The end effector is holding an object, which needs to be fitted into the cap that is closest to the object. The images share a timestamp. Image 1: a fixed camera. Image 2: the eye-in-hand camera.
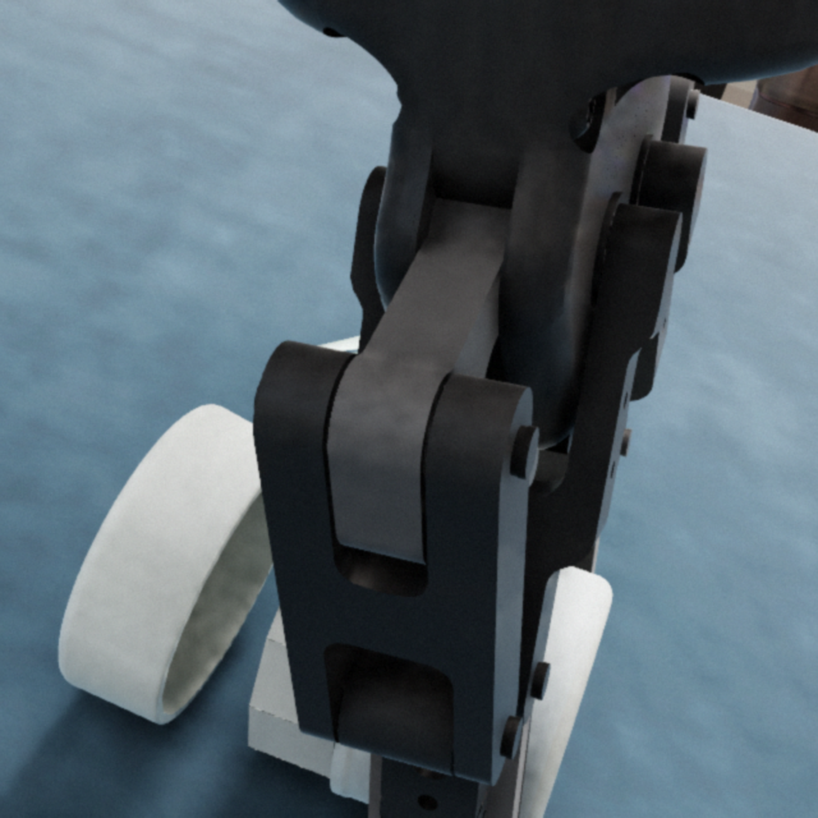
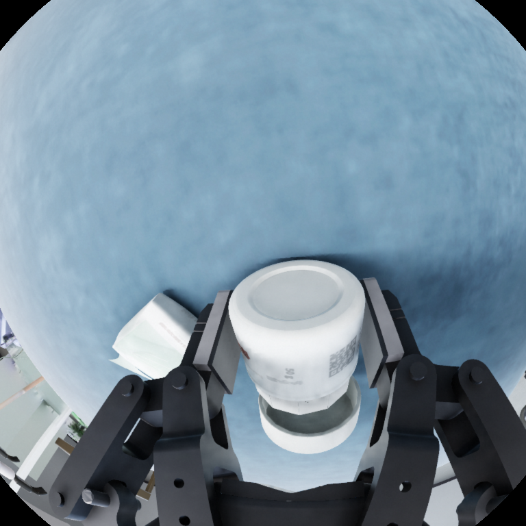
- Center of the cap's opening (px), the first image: (235,586)
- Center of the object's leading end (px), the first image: (304,622)
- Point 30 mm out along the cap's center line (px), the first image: (391,664)
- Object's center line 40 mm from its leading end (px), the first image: (521,702)
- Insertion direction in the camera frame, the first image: [-0.90, -0.43, 0.12]
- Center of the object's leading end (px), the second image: (302,372)
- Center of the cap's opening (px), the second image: (309,393)
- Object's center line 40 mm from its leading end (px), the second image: (297,308)
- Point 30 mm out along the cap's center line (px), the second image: (309,350)
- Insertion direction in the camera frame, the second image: [0.12, 0.94, 0.32]
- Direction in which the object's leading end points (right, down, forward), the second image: [0.16, 0.88, 0.44]
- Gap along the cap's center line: 13 mm
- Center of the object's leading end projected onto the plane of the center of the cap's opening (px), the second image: (303,388)
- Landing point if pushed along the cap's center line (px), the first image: (239,589)
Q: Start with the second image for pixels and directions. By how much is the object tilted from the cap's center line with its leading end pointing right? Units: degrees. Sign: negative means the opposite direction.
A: 1
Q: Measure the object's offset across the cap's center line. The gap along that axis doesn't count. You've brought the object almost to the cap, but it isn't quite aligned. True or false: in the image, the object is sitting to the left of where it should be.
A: True
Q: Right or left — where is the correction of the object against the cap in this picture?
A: Right
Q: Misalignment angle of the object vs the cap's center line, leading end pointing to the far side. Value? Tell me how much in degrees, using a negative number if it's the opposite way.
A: 8
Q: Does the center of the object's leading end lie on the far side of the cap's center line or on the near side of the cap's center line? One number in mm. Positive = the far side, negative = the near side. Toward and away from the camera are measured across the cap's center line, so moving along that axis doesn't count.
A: 4
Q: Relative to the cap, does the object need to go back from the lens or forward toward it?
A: Forward toward the lens, 4 mm.
